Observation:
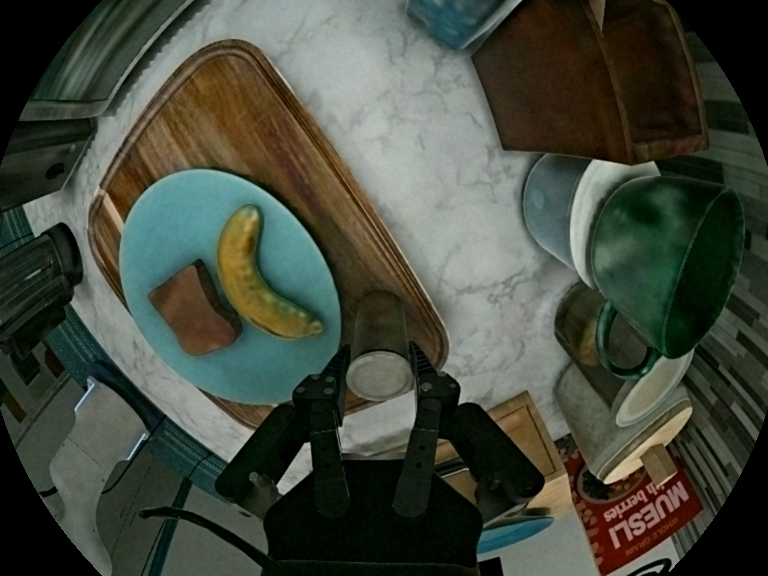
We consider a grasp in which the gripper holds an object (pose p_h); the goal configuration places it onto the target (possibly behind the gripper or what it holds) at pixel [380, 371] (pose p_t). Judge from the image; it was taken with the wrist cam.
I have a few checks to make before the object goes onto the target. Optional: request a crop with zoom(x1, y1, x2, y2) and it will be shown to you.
zoom(320, 290, 450, 420)
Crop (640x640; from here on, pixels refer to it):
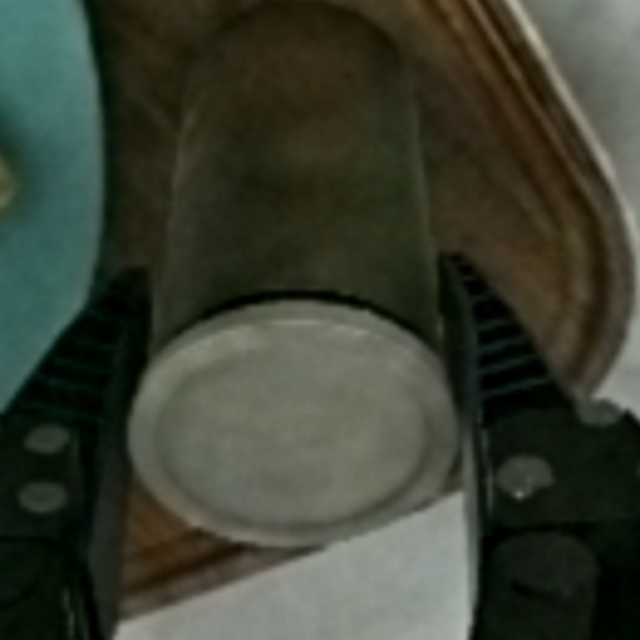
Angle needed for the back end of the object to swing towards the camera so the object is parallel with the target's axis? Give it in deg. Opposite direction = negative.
2
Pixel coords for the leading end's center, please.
x=294, y=418
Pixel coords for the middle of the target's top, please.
x=298, y=401
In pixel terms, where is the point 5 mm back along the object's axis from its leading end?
x=294, y=446
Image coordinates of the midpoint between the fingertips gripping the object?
x=294, y=281
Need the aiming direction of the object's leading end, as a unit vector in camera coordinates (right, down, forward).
[-0.01, -0.47, 0.88]
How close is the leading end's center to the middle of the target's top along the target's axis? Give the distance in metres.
0.003 m
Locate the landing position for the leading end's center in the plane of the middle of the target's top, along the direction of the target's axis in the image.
x=294, y=404
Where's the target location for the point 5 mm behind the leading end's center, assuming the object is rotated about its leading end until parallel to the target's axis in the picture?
x=294, y=446
